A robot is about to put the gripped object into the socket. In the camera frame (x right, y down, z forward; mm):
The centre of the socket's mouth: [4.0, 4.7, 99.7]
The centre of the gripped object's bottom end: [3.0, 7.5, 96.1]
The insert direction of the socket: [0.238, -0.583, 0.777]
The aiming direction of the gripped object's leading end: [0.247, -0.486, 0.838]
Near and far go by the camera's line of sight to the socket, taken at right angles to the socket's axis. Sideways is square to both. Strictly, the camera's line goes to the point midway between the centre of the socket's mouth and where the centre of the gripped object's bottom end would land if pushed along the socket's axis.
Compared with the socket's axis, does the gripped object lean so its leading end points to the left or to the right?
right

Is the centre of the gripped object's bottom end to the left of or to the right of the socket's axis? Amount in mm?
right, 0.1 mm

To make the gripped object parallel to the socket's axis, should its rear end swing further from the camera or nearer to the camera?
further
